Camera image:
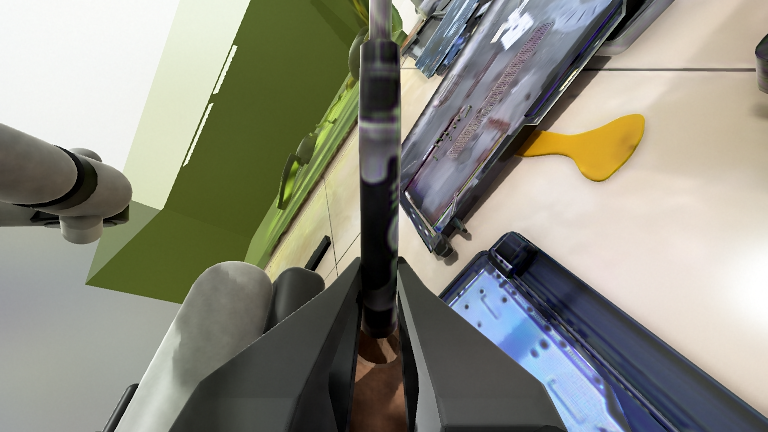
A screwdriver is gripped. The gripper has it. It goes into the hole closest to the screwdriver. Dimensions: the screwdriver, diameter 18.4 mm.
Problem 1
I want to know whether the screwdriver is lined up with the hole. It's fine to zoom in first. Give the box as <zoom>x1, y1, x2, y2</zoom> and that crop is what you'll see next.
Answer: <zoom>290, 210, 500, 420</zoom>
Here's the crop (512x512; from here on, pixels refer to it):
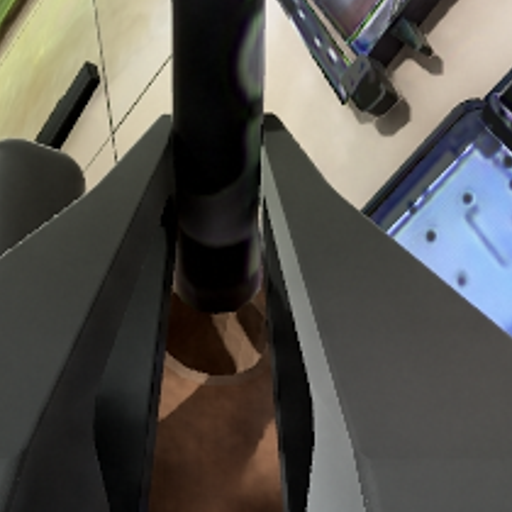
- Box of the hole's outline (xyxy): [156, 284, 267, 375]
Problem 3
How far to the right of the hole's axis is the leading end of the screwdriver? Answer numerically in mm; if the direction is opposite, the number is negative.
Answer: -1
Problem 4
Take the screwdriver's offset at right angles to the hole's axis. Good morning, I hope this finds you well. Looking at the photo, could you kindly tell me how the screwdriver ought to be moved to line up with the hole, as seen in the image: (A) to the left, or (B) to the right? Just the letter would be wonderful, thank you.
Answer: B
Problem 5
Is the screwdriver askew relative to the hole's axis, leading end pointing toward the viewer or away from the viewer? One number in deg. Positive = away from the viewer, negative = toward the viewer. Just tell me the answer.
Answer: 9
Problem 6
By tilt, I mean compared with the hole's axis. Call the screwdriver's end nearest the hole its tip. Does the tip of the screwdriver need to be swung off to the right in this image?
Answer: No.
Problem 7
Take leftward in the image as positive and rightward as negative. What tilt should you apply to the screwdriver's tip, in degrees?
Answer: 8°
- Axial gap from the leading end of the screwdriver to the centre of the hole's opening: 8 mm
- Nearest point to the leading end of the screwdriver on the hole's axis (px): (219, 293)
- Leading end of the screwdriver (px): (217, 280)
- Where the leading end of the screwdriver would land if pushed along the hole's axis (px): (211, 311)
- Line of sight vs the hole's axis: 46°
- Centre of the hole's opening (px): (212, 325)
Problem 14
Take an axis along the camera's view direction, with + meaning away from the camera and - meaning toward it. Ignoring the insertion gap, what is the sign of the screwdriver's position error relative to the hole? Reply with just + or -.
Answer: +
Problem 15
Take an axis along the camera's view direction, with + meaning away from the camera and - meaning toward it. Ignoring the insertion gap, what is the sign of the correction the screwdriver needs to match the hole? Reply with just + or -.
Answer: -
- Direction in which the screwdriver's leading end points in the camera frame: [-0.01, 0.91, 0.42]
